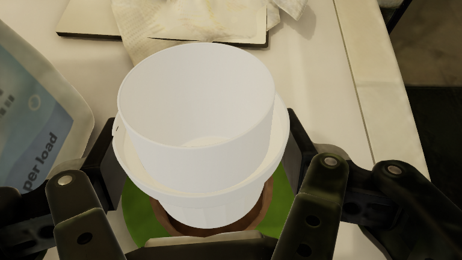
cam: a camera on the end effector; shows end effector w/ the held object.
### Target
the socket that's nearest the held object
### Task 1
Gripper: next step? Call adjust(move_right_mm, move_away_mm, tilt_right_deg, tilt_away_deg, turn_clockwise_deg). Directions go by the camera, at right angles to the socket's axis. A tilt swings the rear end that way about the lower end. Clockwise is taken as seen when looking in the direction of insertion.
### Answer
adjust(0.2, 0.0, -1, -12, 0)

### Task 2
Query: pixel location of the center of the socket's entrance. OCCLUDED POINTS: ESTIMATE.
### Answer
(211, 180)

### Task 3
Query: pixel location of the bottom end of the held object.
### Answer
(210, 177)

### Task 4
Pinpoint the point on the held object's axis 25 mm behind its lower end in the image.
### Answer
(206, 150)

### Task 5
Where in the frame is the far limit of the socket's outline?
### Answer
(202, 131)

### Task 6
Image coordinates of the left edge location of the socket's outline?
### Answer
(154, 192)

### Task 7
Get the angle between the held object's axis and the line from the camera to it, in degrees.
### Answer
31

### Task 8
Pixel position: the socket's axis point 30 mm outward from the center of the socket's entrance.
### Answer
(207, 161)

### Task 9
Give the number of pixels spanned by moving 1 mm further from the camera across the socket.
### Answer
1.7

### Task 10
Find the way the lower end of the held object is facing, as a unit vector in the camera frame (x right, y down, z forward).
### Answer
[0.02, 0.65, 0.76]

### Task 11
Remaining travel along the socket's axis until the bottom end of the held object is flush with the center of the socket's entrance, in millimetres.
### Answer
6.0 mm

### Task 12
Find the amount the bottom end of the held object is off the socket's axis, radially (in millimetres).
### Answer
0.2
